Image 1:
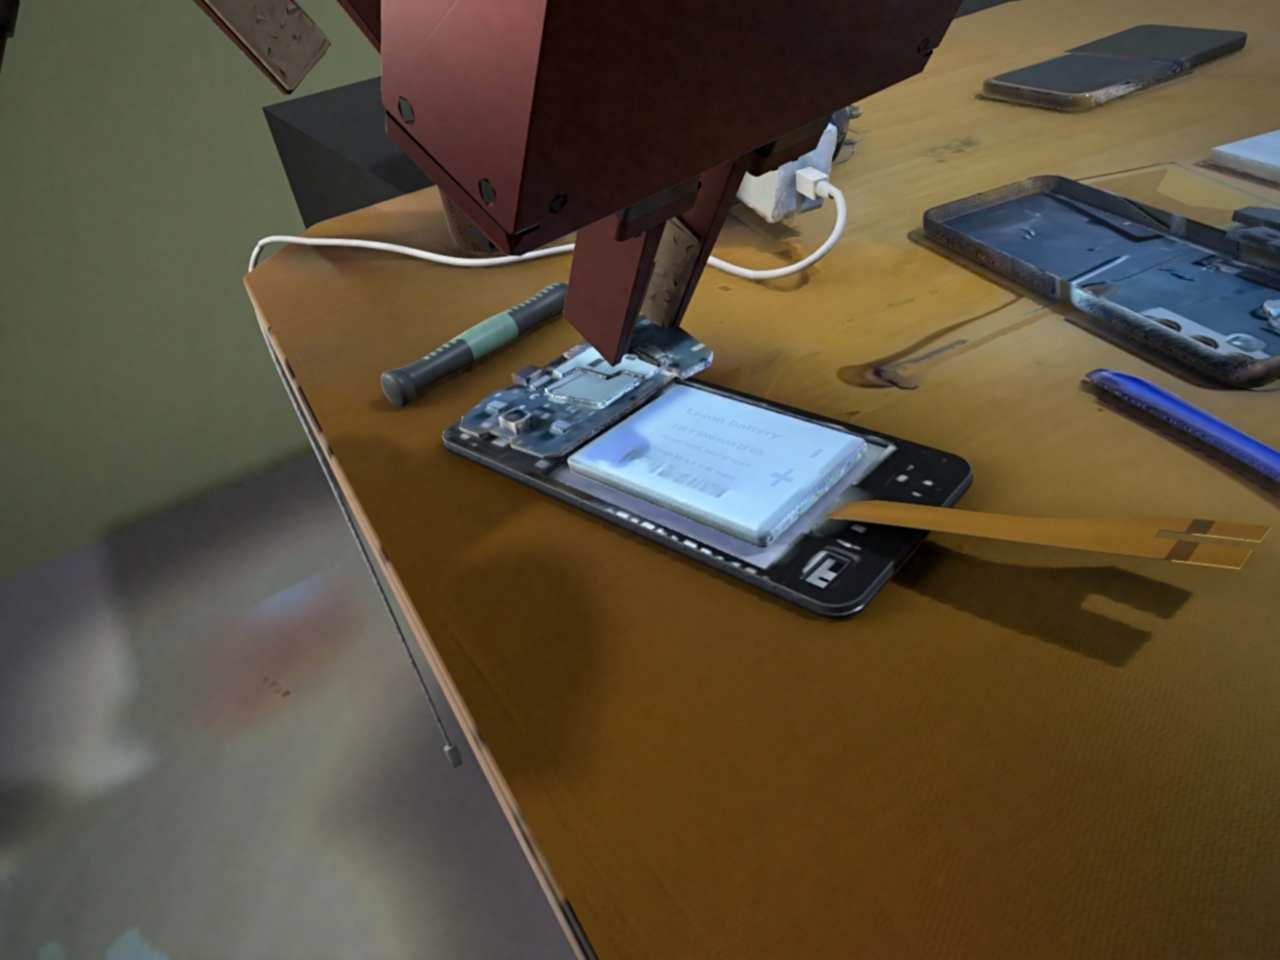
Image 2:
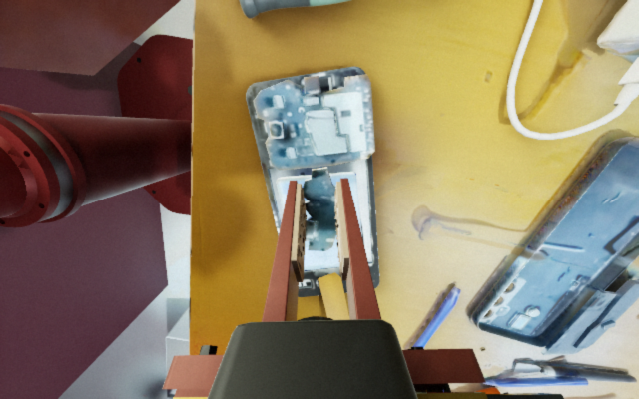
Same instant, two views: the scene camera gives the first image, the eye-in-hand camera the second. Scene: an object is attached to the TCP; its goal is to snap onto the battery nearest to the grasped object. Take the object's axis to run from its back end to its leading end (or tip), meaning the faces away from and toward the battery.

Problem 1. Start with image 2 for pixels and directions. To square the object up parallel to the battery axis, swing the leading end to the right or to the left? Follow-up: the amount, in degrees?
0 deg
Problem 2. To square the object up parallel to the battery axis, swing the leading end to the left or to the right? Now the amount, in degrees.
0 deg
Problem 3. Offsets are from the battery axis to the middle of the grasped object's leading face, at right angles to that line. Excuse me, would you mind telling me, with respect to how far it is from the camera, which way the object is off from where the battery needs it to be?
Too near the camera
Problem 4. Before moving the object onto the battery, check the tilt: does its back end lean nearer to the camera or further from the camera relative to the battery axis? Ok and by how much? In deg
Further, 1 deg
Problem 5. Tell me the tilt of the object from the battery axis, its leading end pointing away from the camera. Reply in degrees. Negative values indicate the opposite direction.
-1
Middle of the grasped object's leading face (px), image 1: x=648, y=344
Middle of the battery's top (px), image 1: x=712, y=448
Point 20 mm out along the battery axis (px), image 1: x=705, y=392
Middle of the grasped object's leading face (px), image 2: x=322, y=211
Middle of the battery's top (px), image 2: x=323, y=225
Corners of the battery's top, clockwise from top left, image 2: x=274, y=179, x=356, y=167, x=365, y=265, x=295, y=273
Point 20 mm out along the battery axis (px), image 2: x=323, y=239
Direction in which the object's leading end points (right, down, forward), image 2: [0.01, -0.35, 0.94]
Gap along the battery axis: 29 mm
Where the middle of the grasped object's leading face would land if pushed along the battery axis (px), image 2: x=322, y=194
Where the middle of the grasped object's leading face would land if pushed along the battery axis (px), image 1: x=661, y=425
